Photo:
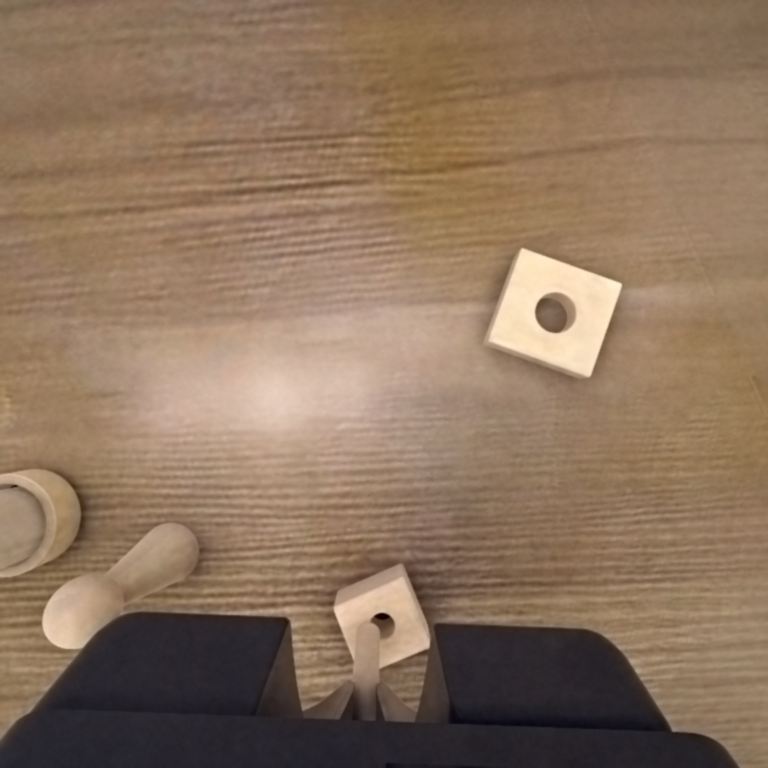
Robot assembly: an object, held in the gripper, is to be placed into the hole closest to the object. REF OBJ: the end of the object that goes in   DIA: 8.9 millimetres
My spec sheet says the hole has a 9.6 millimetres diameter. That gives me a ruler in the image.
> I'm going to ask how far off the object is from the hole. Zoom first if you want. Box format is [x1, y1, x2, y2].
[300, 590, 430, 720]
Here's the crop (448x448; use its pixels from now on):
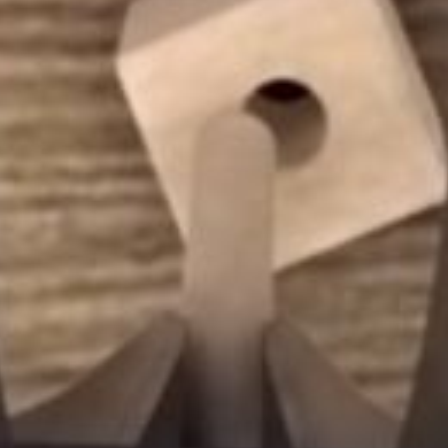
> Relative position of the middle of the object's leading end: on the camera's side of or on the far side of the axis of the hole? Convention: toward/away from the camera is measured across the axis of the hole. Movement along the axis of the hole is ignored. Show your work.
Leading end at (235, 142), hole at (283, 126)
Gap along the axis ≈ 5.4 mm
Pushed straight in, it lands at (237, 116)
Its miss has a component of 8.4 px towards the camera
Scale that way ≈ 9.2 px/mm
Offset = 8.4 / 9.2 = 0.9 mm
Answer: Camera's side
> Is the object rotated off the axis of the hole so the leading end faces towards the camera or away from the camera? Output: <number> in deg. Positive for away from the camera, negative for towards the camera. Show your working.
If it were straight, the object would be seen about 28° from end-on
It's seen about 46° from end-on
Its tail end leans 46 - 28 = 18° away from the camera, so its leading end points towards the camera
Answer: -18
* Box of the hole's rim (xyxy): [239, 82, 326, 170]
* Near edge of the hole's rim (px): (285, 81)
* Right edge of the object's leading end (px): (275, 143)
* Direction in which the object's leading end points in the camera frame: [0.01, -0.25, 0.97]
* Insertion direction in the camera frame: [0.00, 0.06, 1.00]
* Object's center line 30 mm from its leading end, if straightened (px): (222, 327)
